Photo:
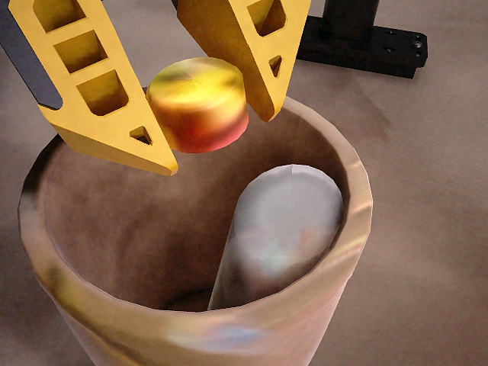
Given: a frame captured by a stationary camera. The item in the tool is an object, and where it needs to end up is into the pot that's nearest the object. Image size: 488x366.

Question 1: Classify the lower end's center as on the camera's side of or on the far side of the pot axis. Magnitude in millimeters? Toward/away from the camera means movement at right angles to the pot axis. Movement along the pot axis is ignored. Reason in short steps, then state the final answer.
Lower end at (203, 123), pot at (199, 173)
Gap along the axis ≈ 23.3 mm
Pushed straight in, it lands at (205, 172)
Its miss has a component of 1.3 px away from the camera
Scale that way ≈ 1.88 px/mm
Offset = 1.3 / 1.88 = 0.7 mm
So: Far side, 0.7 mm

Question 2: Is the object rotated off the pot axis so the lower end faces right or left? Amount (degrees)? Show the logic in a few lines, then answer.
Lower end at (203, 123)
10 mm back along its center line: (197, 98)
If it were straight, that would be at (202, 98)
The difference has a component of 4.6 px left
At about 3.13 px/mm, that's 4.6 / 3.13 = 1.5 mm
Its upper end leans asin(1.5 / 10) = 9° that way, so its lower end points right
So: Right, 9°

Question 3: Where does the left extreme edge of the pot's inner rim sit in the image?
(45, 181)

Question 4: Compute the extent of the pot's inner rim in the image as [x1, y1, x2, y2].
[43, 89, 348, 310]

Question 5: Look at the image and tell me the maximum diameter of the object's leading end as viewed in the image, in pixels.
91 px

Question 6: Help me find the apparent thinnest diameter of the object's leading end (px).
54 px

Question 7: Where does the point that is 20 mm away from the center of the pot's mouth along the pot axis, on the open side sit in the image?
(197, 132)

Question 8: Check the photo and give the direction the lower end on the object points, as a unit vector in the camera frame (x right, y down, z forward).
[0.12, 0.70, 0.70]

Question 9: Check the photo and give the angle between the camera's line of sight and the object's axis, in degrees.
54°

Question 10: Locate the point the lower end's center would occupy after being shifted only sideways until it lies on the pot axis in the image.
(197, 124)
